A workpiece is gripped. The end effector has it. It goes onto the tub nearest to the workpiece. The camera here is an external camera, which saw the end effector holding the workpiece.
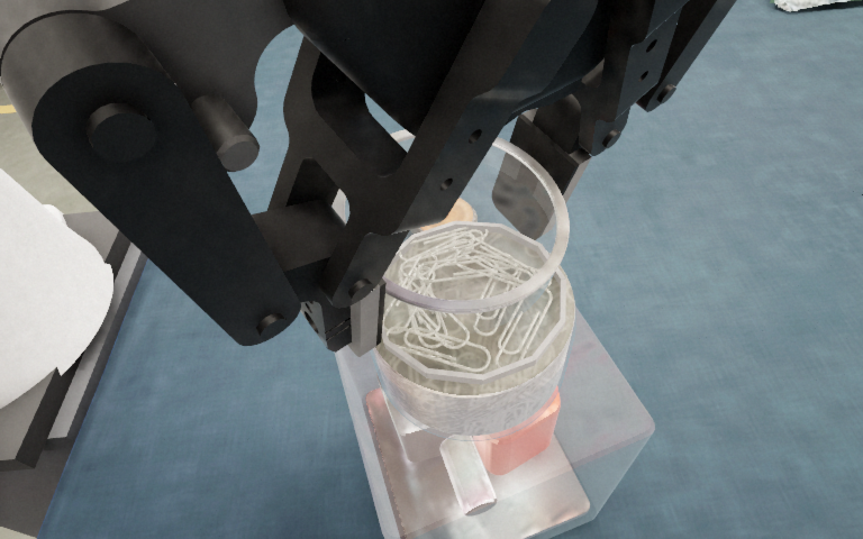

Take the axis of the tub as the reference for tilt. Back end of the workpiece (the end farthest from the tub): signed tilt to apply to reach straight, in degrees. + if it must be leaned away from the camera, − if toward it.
7°

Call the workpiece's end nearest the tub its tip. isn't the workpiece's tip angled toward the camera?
no

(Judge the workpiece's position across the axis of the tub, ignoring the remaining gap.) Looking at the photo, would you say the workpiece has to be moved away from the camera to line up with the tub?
No

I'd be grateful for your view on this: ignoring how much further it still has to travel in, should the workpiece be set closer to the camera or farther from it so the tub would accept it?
closer

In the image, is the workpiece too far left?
Yes

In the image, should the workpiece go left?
No

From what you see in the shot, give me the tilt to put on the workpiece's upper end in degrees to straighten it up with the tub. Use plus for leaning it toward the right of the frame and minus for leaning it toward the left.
-10°
